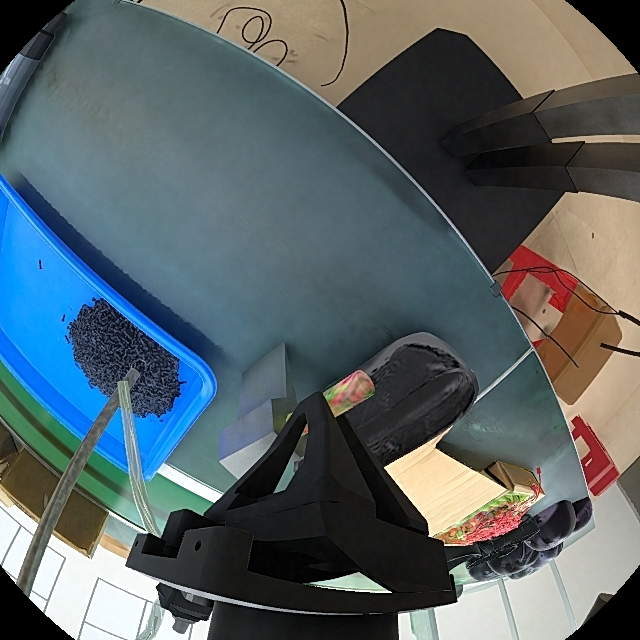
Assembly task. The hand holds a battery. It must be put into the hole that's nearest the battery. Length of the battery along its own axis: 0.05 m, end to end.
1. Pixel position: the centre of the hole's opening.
[295, 425]

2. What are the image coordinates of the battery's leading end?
[294, 426]

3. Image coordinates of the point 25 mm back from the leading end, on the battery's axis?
[328, 406]

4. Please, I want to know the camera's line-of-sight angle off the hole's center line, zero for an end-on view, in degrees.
57

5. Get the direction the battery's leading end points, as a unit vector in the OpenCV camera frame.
[-0.73, 0.59, 0.35]

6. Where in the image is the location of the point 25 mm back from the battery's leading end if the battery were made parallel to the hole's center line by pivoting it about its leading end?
[329, 405]

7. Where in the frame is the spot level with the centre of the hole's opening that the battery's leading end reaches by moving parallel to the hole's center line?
[292, 427]

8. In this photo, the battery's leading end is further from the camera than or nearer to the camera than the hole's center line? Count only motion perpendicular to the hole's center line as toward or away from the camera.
nearer

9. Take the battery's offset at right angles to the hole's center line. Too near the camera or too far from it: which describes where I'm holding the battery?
Too near the camera.

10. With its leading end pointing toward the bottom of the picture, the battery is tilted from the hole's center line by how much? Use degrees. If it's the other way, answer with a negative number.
0

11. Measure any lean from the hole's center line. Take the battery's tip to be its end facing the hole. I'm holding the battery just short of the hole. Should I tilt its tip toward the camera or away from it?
Toward the camera.

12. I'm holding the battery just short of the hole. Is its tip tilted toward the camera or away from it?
Away from the camera.

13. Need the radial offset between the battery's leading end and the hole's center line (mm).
4
